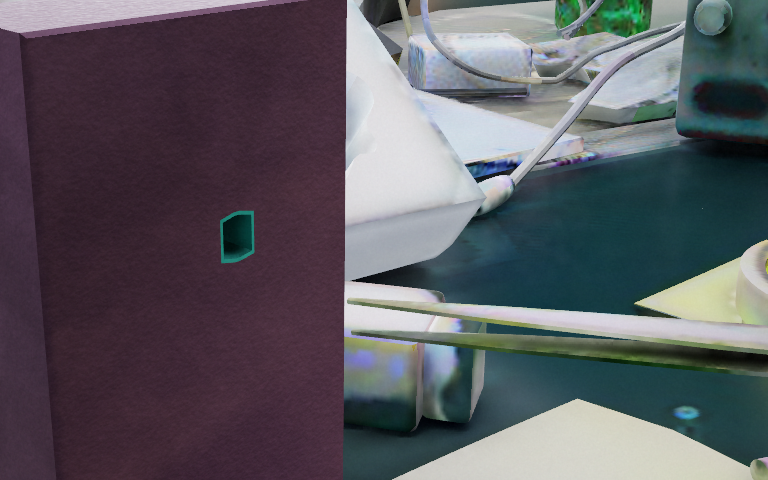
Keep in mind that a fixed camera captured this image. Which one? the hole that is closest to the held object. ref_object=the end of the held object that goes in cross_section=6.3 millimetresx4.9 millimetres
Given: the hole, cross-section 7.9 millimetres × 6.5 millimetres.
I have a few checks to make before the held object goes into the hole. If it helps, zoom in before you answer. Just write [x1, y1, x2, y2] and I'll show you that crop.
[170, 90, 560, 480]
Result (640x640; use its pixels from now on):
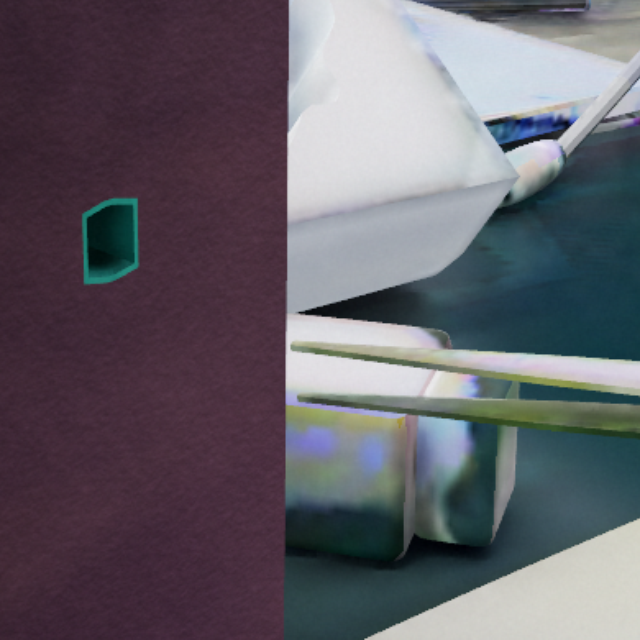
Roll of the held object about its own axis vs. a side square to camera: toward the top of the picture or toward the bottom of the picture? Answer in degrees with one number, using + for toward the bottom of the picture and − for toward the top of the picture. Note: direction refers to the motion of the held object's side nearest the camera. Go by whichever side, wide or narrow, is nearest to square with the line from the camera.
21
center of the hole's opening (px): (110, 240)
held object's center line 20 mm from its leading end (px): (471, 385)
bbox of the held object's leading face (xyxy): [288, 338, 303, 403]
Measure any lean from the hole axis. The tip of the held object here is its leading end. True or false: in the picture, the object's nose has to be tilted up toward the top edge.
True
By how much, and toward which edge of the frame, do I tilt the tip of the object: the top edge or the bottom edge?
14° toward the top edge
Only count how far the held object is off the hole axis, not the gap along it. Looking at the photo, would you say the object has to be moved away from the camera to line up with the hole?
No
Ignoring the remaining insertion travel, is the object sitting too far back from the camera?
Yes.
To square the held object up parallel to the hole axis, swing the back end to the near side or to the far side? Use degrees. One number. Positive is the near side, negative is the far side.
6
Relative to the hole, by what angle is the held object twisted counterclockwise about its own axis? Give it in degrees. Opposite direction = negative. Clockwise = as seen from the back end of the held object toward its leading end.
0
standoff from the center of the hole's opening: 0.0253 m
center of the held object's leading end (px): (296, 371)
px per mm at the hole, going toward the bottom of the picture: 9.4
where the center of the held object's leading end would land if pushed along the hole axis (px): (129, 304)
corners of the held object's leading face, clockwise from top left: (288, 343), (296, 338), (303, 398), (295, 403)
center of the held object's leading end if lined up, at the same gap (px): (279, 302)
